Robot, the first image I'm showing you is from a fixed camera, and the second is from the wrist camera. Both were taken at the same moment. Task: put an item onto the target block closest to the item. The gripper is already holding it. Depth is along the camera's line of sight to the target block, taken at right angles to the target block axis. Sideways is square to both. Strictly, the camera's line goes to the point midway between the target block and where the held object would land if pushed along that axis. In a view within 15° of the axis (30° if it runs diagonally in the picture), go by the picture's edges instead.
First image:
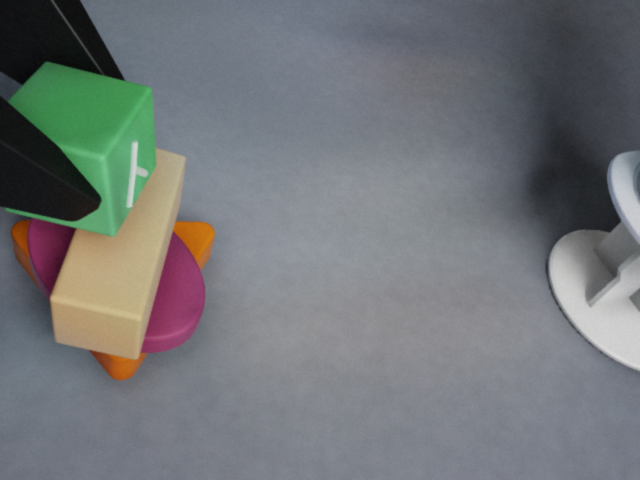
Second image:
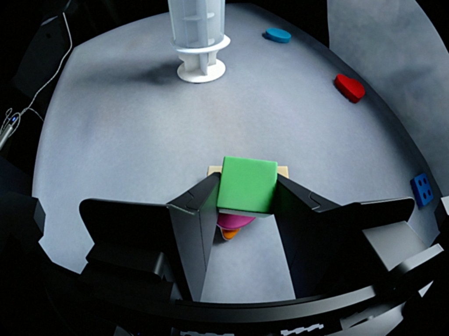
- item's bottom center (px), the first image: [86, 187]
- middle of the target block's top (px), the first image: [125, 216]
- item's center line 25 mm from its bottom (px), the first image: [72, 108]
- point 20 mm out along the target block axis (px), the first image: [127, 163]
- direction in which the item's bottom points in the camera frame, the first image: [-0.15, 0.67, 0.73]
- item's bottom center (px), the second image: [244, 194]
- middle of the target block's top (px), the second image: [248, 180]
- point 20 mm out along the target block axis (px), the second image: [253, 167]
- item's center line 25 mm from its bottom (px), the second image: [248, 184]
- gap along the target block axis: 3.7 mm
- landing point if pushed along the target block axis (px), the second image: [244, 195]
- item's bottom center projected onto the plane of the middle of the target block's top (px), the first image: [86, 196]
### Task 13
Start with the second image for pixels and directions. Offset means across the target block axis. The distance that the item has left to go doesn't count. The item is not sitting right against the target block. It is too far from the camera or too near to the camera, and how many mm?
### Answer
Too near to the camera, by 11.7 mm.
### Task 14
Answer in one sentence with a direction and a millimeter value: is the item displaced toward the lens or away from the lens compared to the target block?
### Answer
It is displaced 11.7 mm toward the lens.
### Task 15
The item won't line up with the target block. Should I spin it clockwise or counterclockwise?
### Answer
Spin it 9° counterclockwise.
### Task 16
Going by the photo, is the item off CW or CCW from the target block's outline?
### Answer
It's off 9° CW.
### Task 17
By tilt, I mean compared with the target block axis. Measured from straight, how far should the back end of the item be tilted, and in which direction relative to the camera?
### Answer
8°, away from the camera
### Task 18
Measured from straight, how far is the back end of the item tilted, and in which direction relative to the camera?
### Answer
8°, toward the camera
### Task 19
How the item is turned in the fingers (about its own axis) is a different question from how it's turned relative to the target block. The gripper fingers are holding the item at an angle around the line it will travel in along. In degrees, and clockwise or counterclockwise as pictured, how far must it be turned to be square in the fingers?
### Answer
7 degrees, counterclockwise
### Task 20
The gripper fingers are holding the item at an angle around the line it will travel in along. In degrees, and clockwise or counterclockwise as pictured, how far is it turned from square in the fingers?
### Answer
7 degrees, clockwise
